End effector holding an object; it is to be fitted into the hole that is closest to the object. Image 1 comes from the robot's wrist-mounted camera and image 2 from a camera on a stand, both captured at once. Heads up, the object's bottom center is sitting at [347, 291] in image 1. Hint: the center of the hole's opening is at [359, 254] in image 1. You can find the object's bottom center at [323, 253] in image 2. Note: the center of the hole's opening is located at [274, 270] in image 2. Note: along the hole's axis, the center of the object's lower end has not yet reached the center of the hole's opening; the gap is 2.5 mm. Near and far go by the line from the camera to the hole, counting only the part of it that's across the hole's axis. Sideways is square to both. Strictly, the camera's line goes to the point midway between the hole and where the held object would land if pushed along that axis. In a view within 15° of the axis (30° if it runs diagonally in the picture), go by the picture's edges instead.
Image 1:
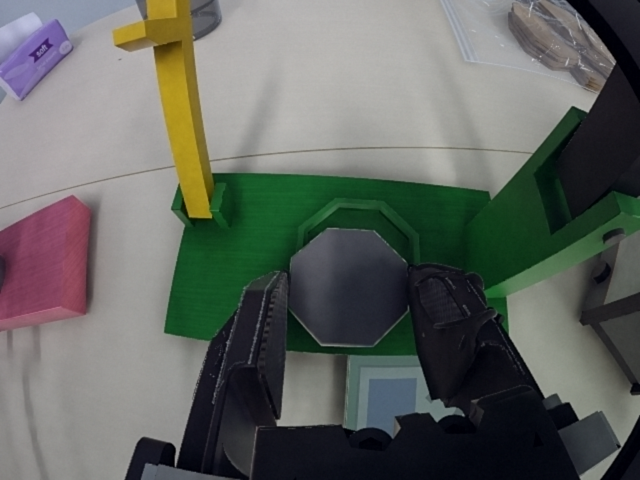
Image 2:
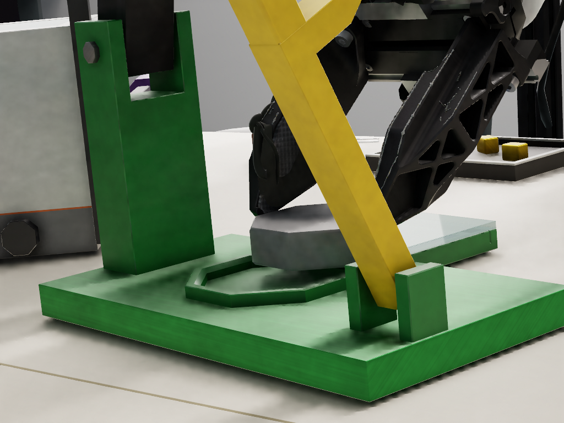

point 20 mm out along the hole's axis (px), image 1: [366, 235]
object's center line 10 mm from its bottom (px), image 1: [349, 285]
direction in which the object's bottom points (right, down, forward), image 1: [0.00, 0.38, 0.93]
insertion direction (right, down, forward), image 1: [0.00, 0.38, 0.92]
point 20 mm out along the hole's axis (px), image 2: [268, 208]
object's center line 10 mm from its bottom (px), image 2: [320, 222]
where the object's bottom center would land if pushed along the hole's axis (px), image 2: [324, 260]
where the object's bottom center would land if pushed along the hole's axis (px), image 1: [346, 292]
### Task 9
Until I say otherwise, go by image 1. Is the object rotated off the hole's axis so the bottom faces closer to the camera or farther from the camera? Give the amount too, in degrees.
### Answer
0°
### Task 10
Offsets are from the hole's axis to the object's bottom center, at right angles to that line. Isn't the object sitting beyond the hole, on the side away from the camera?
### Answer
No
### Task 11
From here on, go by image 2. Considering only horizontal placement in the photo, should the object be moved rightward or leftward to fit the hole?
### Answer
It should be moved leftward.
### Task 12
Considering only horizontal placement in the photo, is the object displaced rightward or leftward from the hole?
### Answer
It's displaced rightward.
